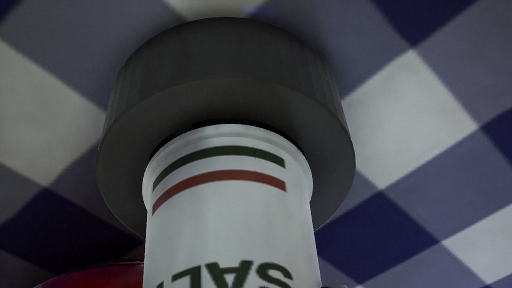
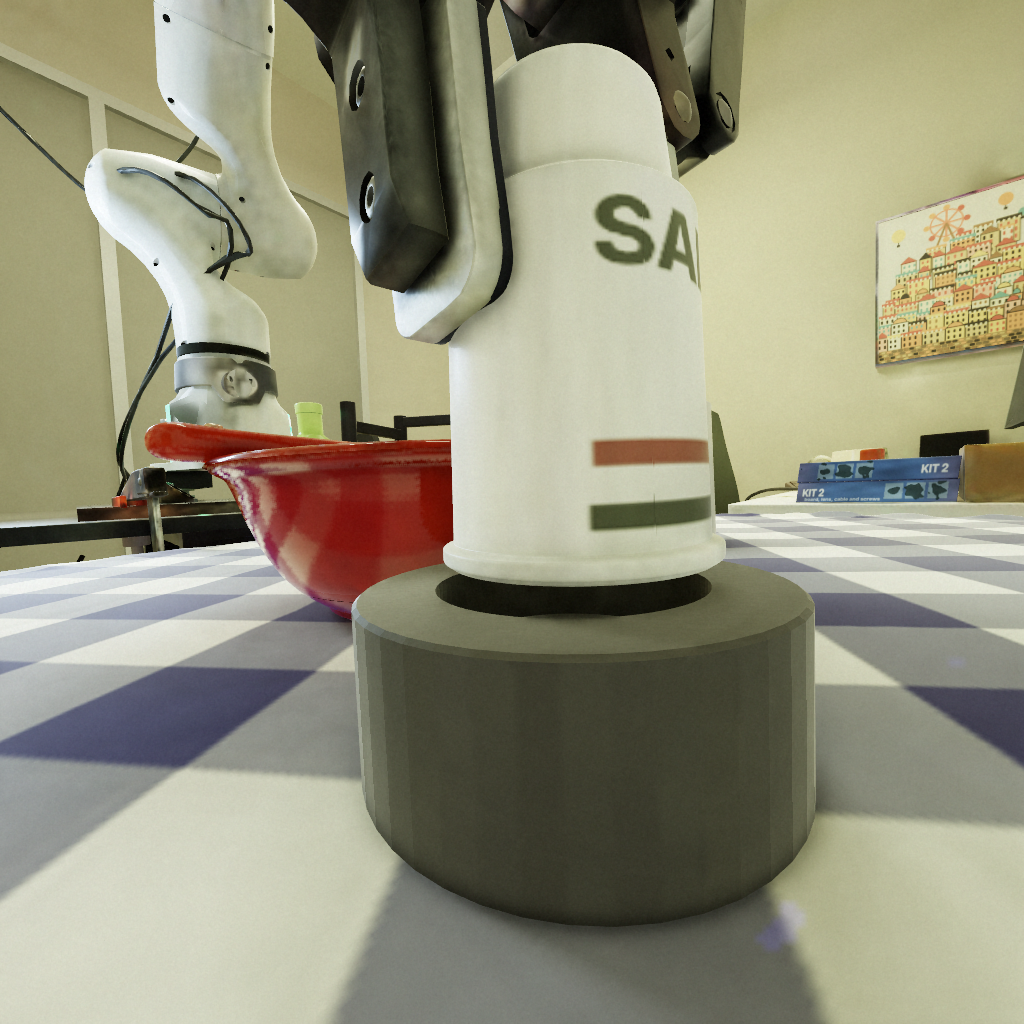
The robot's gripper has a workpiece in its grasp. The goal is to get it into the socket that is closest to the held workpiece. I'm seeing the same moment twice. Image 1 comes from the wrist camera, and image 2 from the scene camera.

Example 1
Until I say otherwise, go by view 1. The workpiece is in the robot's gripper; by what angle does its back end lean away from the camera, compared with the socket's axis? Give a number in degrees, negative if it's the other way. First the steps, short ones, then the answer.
If it were straight, the workpiece would be seen about 46° from end-on
It's seen about 46° from end-on
Its back end leans 46 - 46 = 0°
Answer: 0
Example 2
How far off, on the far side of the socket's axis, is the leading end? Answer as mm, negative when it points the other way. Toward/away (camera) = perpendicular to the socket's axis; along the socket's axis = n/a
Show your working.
View 1: leading end at (228, 185), socket at (227, 181)
View 2: leading end at (578, 557), socket at (568, 580)
Let g be the gap along the axis, d the offset away from view 1's camera, and s the offset to the right in view 1
s ≈ 0.1 mm
In view 1 it looks 1.2 mm out along the axis: 0.72 g + 0.7 d = 1.2
In view 2 it looks 3.7 mm out along the axis: 0.98 g + 0.15 d - 0.14 s = 3.7
Solving: g = 4.2 mm, d = -2.6 mm
Answer: -2.6
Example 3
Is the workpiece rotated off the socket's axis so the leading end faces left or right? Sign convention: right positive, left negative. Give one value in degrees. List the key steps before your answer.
Leading end at (228, 185)
20 mm back along its center line: (230, 244)
If it were straight, that would be at (229, 245)
The difference has a component of 0.8 px right
At about 4.12 px/mm, that's 0.8 / 4.12 = 0.2 mm
Its back end leans asin(0.2 / 20) = 1° that way, so its leading end points left
Answer: -1
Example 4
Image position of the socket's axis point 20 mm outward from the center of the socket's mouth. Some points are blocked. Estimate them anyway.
(229, 238)
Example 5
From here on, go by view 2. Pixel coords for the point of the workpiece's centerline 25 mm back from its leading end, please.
(573, 408)
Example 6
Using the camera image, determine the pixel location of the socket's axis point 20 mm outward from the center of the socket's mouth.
(564, 465)
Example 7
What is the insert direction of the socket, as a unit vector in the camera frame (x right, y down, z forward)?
[0.04, 1.00, 0.06]
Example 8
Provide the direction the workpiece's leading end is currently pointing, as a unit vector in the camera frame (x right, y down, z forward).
[0.04, 1.00, 0.07]
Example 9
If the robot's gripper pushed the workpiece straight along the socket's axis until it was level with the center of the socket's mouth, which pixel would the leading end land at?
(579, 582)
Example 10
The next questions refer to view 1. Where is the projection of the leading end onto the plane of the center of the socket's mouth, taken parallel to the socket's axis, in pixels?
(227, 174)
